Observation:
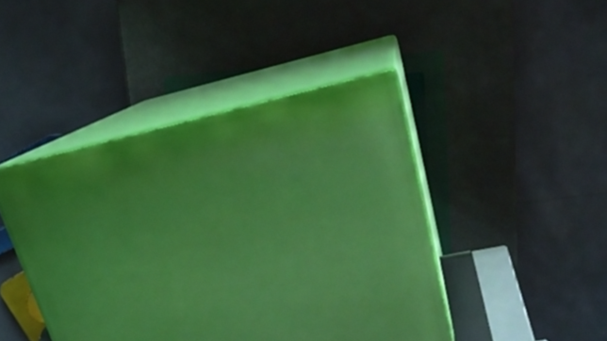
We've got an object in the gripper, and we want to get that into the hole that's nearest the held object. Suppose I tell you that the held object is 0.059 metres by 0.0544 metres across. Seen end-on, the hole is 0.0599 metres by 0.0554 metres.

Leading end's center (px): (292, 185)
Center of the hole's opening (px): (310, 191)
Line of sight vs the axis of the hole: 9°
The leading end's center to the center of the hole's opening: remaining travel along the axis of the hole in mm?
Unclear when looking along the axis: probably 4 to 22 mm. A side view would help.
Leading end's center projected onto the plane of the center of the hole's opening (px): (294, 175)
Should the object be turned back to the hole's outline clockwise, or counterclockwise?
clockwise
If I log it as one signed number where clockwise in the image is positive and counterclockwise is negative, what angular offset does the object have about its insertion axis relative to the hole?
-9°
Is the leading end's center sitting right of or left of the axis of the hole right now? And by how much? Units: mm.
4.2 mm left
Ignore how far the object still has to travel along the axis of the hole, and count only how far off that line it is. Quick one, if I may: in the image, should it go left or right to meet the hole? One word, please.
right
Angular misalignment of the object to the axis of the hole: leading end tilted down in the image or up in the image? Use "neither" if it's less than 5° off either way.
Up
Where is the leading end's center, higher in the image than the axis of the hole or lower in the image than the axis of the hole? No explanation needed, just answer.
Higher
